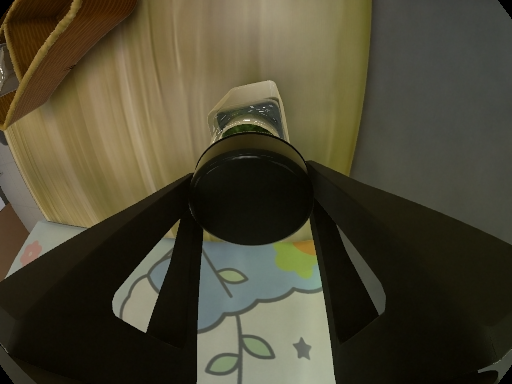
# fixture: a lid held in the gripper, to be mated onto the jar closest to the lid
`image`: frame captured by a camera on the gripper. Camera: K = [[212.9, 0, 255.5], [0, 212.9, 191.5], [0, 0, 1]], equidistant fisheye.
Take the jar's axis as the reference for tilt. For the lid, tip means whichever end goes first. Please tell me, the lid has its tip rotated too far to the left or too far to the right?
Too far to the left.

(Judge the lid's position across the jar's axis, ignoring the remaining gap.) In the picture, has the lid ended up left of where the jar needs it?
No

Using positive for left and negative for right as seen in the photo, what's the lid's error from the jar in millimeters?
-3.5 mm
